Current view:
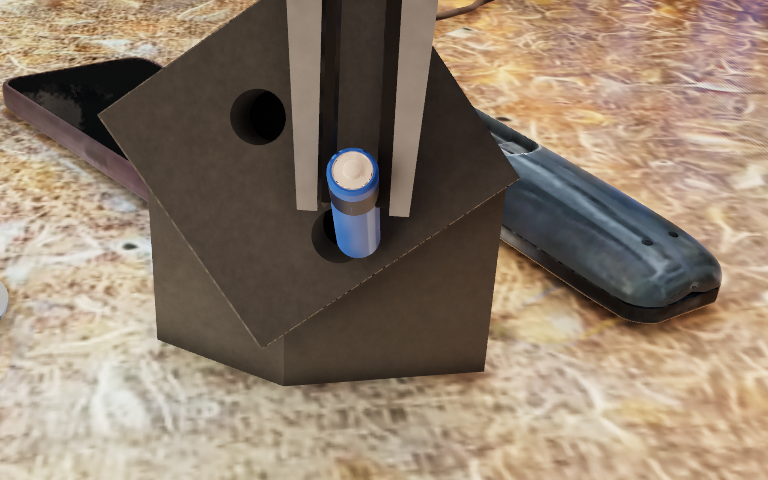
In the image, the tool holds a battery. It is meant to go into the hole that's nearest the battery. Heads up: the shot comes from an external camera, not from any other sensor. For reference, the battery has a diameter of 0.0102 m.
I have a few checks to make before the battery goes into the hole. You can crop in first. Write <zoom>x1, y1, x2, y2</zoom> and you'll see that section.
<zoom>290, 130, 470, 310</zoom>
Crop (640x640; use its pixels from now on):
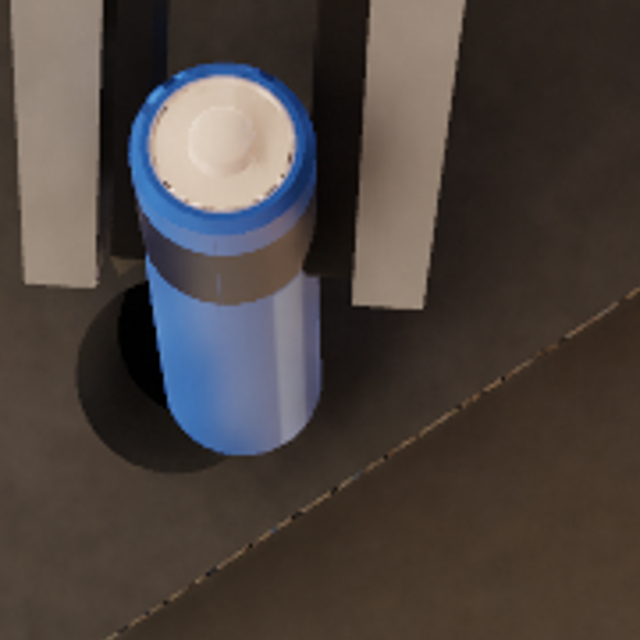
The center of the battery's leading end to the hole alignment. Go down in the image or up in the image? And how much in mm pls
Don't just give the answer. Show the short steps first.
Leading end at (243, 385), hole at (174, 376)
Gap along the axis ≈ 2.3 mm
Pushed straight in, it lands at (246, 380)
Its miss has a component of 4.3 px down in the image
Scale that way ≈ 14.98 px/mm
Offset = 4.3 / 14.98 = 0.3 mm
Final answer: up, 0.3 mm
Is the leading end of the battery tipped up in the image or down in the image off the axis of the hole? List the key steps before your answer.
Leading end at (243, 385)
30 mm back along its center line: (228, 221)
If it were straight, that would be at (205, 454)
The difference has a component of 226.7 px up in the image
At about 17.28 px/mm, that's 226.7 / 17.28 = 13.1 mm
Its back end leans asin(13.1 / 30) = 26° that way, so its leading end points down in the image
Final answer: down
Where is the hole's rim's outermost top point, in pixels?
(173, 277)
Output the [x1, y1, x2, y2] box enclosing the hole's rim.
[76, 278, 272, 473]
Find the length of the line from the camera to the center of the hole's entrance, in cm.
23.9 cm
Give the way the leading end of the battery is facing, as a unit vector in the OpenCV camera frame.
[0.00, 0.31, 0.95]
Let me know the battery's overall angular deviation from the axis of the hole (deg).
26 degrees
